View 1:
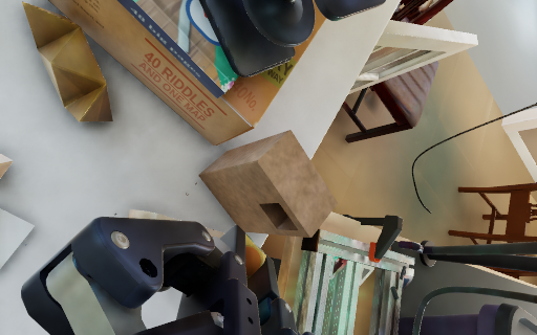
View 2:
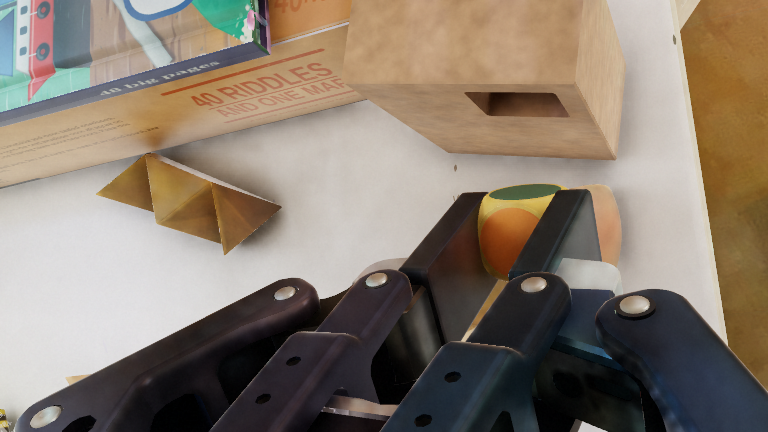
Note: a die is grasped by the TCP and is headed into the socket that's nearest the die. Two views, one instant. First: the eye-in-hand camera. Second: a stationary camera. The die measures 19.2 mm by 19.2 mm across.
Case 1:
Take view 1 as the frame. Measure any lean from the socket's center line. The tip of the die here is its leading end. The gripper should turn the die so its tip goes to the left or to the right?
So the tip goes to the left.
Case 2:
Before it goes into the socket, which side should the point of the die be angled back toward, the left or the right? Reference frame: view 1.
It should be angled back toward the left.
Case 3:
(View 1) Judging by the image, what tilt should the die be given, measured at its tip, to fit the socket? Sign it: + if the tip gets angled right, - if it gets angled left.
-4°
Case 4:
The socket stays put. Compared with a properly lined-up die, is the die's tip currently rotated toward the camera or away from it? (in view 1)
The tip is rotated 23° toward the camera.
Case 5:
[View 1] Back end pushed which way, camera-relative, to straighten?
Toward the camera.
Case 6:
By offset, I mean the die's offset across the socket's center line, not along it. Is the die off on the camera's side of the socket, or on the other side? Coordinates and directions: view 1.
the other side
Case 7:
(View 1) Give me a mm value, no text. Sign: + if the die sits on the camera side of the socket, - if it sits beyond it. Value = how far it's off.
-5.3
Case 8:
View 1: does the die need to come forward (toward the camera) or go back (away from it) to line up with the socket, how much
forward, 5.3 mm
